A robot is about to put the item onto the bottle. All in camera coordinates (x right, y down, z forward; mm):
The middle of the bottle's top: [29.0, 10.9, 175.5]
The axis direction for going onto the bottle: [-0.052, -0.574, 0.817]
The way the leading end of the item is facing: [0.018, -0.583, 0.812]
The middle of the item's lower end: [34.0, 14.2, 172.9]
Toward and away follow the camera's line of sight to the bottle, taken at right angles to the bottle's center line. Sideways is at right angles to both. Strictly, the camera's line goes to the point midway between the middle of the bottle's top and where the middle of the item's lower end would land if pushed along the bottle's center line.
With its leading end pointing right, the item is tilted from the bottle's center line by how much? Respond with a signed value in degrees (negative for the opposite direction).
4
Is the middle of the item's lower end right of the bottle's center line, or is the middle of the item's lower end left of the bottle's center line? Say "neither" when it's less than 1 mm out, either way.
right
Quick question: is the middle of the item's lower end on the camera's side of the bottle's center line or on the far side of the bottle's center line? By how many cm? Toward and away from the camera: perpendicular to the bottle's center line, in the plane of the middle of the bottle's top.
far side, 0.26 cm
